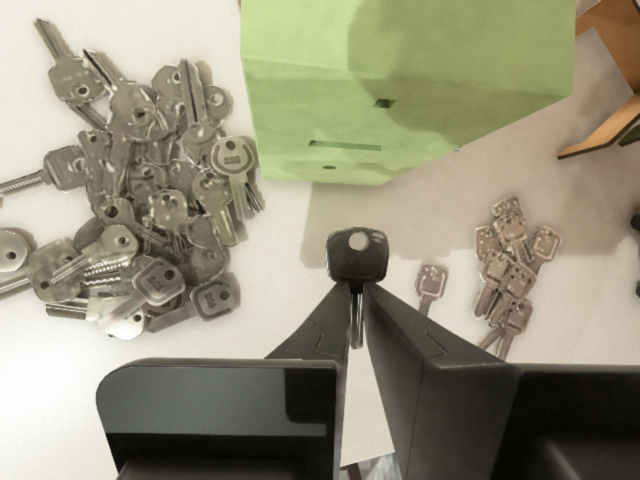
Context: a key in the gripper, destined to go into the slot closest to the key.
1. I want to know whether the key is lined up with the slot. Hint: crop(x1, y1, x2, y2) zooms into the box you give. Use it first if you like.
crop(210, 80, 500, 370)
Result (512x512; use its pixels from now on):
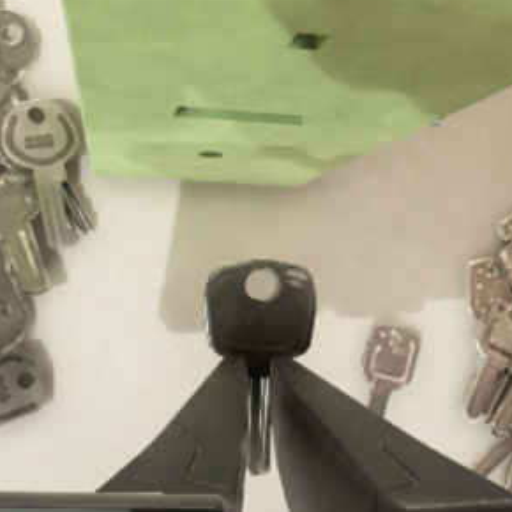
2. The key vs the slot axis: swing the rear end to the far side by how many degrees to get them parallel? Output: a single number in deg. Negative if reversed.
-6
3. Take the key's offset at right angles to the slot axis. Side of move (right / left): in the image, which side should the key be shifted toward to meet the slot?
Left
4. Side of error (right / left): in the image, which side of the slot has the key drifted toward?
Right
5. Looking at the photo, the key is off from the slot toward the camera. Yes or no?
No
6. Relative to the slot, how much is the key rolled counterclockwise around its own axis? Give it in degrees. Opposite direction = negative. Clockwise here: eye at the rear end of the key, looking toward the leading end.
9
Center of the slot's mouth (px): x=243, y=116
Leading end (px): x=261, y=258
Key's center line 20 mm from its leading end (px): x=258, y=353
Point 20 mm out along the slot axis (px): x=241, y=215
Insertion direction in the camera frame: [0.02, -1.00, -0.01]
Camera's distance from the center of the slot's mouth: 10.9 cm
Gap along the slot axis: 28.4 mm
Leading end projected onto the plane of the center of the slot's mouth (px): x=264, y=120
